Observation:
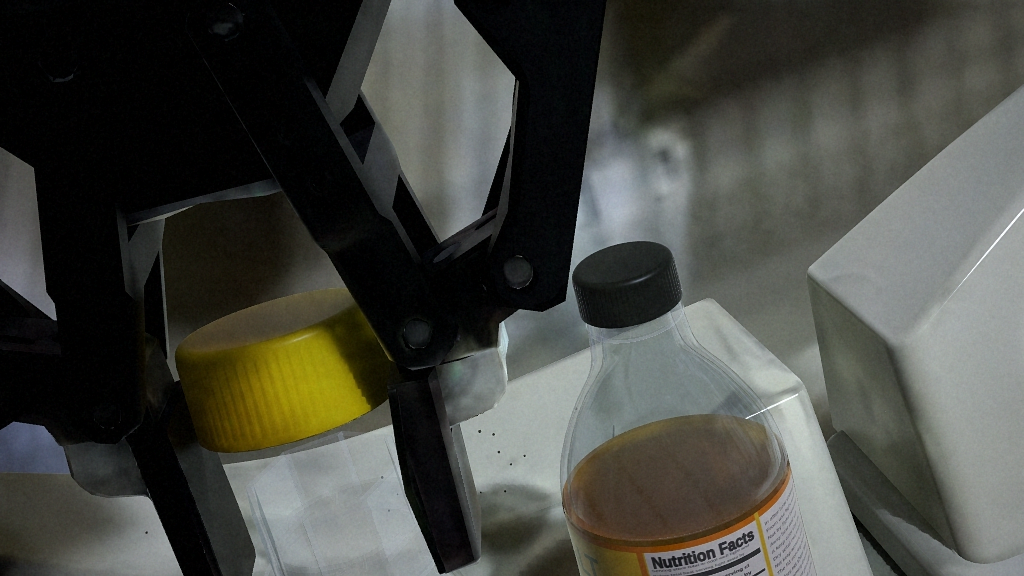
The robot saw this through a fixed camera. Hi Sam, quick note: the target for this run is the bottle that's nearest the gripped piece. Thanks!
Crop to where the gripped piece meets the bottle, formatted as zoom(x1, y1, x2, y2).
zoom(130, 186, 520, 576)
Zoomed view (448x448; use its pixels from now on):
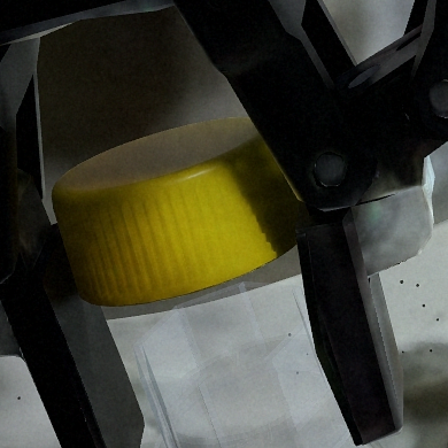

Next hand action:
Tilt the gripped piece's rear end 2° left and 10° closer to the camera, pivoting on its leading end. Shift the gripped piece 4 mm farther from the camera. Then push it straight on.
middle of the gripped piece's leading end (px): (194, 259)
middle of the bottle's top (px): (222, 330)
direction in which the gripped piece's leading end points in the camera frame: [0.25, 0.94, 0.22]
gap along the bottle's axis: 15 mm
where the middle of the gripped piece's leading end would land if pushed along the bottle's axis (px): (223, 342)
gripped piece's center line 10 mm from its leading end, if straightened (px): (173, 200)
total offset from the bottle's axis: 4 mm
